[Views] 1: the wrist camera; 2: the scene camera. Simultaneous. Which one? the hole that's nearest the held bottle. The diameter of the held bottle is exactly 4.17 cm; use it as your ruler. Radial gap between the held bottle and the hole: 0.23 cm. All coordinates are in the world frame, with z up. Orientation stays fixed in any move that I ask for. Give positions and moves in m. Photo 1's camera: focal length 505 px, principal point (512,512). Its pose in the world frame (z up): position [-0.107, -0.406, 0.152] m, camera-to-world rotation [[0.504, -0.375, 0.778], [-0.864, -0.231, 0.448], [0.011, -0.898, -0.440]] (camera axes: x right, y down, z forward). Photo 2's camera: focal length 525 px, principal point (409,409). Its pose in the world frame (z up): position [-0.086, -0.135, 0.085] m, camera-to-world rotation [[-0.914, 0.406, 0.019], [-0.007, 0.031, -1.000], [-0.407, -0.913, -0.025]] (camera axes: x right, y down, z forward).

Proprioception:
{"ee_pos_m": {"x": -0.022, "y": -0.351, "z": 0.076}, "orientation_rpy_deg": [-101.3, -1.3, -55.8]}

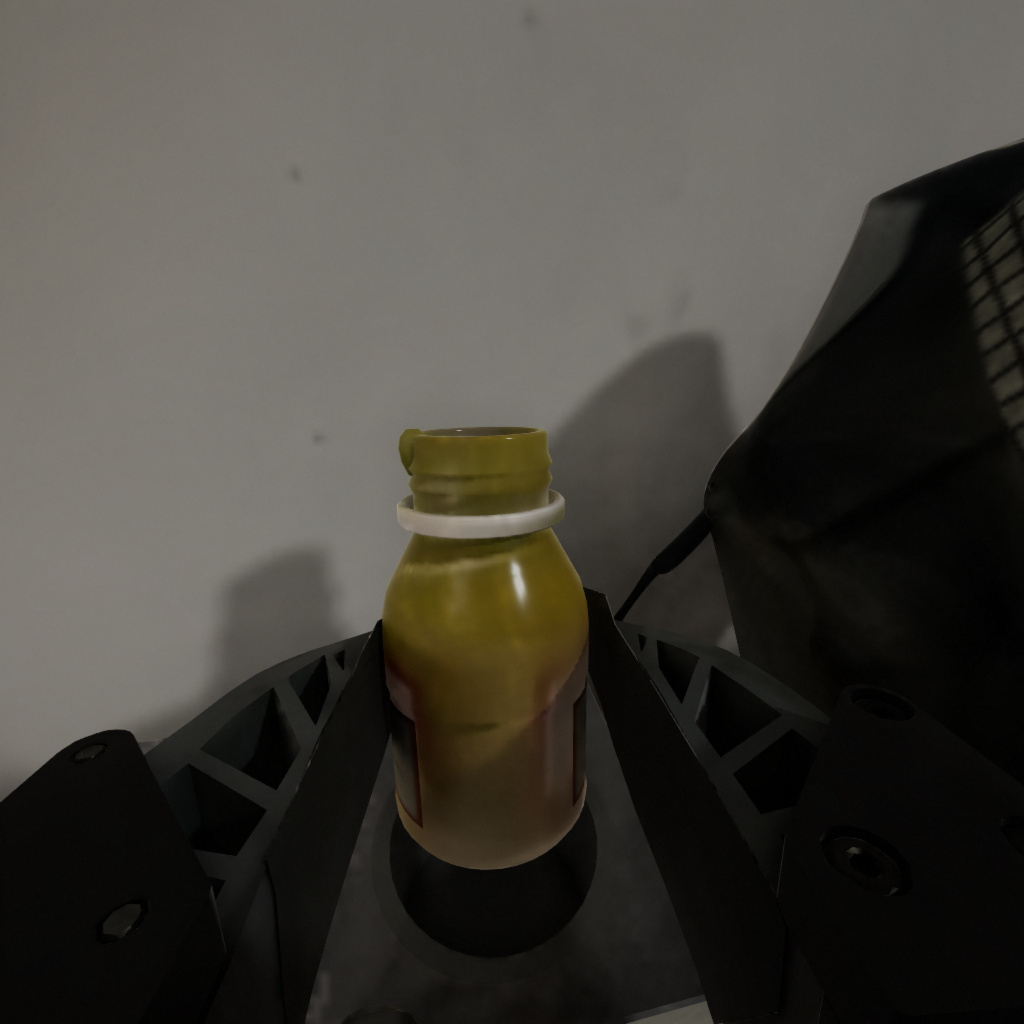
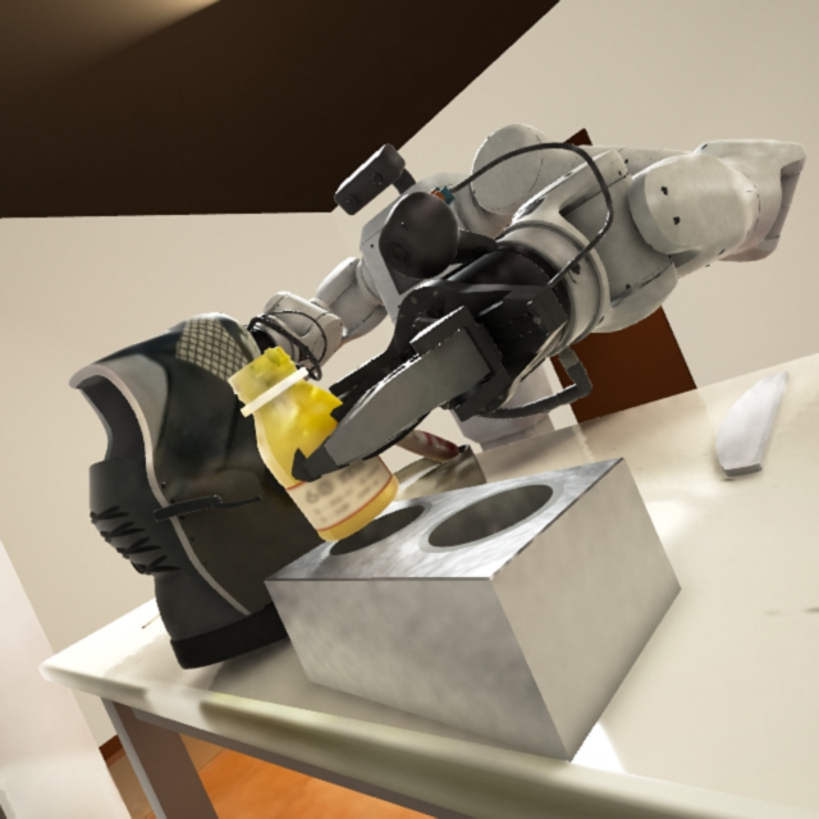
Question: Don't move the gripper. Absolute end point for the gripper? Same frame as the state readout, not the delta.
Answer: {"x": -0.022, "y": -0.351, "z": 0.076}

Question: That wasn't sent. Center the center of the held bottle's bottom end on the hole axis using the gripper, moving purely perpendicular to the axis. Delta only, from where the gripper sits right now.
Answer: {"x": -0.002, "y": -0.002, "z": 0.000}

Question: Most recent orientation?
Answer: [-101.3, -1.3, -55.8]
